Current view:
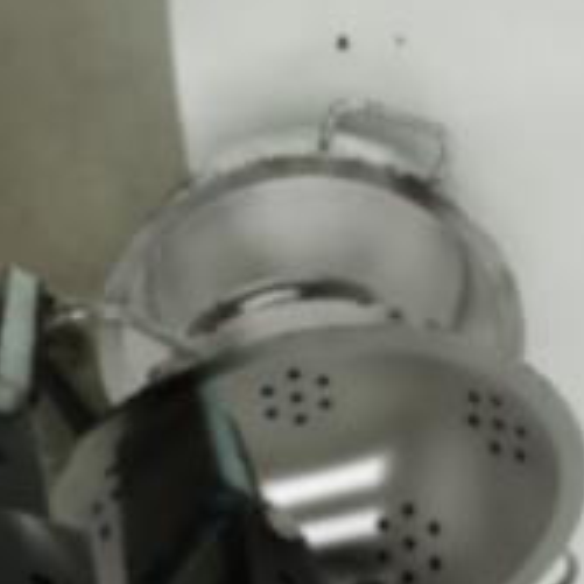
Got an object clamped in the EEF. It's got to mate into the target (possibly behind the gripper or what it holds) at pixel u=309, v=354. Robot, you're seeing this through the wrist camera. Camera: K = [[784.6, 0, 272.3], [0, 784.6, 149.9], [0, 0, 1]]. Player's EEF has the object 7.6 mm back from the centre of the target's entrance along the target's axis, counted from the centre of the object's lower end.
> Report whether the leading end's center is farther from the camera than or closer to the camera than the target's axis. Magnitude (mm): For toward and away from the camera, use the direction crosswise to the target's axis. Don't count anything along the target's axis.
0.0 mm
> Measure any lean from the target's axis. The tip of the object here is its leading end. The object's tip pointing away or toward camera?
toward
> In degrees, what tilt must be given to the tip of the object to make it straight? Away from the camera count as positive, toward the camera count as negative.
+10°
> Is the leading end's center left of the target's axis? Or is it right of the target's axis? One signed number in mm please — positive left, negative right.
+4.0
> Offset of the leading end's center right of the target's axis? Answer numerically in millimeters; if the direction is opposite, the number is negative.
-4.0
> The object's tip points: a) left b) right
a
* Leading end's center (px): (292, 374)
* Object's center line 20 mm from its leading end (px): (306, 445)
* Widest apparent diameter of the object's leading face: 249 px
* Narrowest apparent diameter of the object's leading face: 181 px
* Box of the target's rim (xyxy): [117, 177, 502, 504]
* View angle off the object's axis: 46 deg
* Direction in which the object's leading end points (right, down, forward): [-0.12, -0.49, 0.87]
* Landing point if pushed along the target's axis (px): (292, 354)
